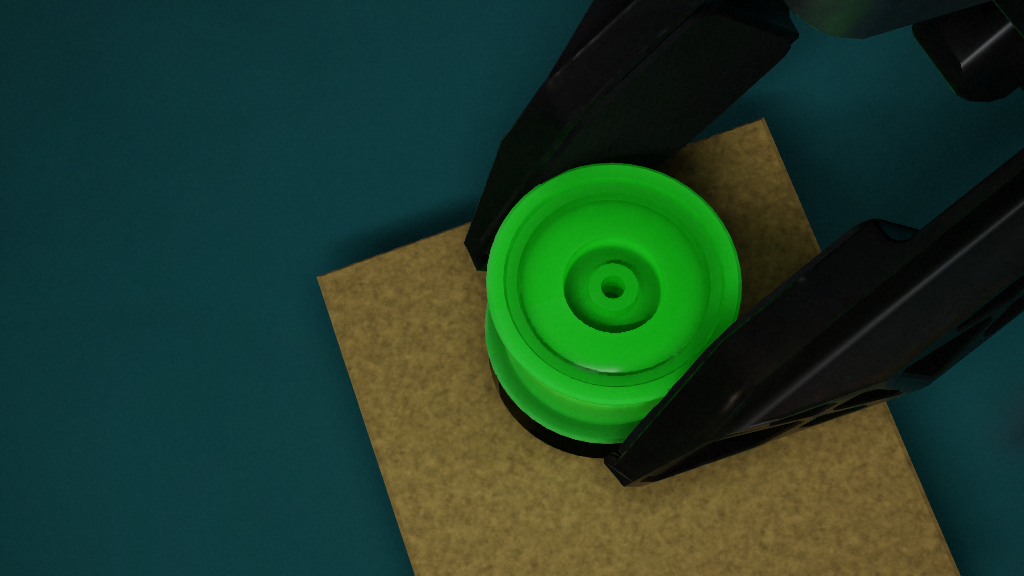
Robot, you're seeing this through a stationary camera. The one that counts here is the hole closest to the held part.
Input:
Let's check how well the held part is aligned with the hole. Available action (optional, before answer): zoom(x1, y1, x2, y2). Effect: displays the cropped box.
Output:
zoom(380, 120, 770, 510)
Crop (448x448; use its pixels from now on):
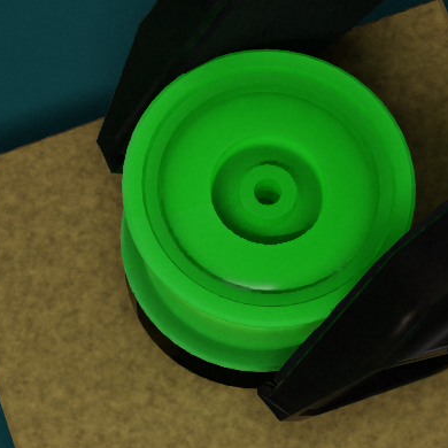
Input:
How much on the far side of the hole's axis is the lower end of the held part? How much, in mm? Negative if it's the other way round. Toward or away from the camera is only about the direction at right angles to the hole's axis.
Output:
-0.5
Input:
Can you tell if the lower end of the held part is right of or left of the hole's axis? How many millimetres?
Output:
Right, 0.1 mm
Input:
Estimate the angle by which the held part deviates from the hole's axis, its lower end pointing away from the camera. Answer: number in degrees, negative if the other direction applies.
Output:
+4
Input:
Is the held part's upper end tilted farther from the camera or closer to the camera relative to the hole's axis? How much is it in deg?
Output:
Closer, 4 degrees
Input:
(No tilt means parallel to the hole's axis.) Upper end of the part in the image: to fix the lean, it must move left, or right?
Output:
left
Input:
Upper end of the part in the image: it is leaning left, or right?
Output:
right
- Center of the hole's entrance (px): [261, 256]
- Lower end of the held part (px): [258, 239]
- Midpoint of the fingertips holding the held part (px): [185, 277]
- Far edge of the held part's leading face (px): [233, 111]
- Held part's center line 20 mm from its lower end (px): [268, 186]
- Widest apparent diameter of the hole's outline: 277 px
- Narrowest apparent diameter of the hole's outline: 258 px
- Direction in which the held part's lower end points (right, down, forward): [-0.02, 0.32, 0.95]
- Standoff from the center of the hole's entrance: 7.5 mm
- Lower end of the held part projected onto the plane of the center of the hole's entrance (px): [262, 259]
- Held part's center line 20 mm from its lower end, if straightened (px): [245, 178]
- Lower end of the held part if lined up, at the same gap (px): [257, 235]
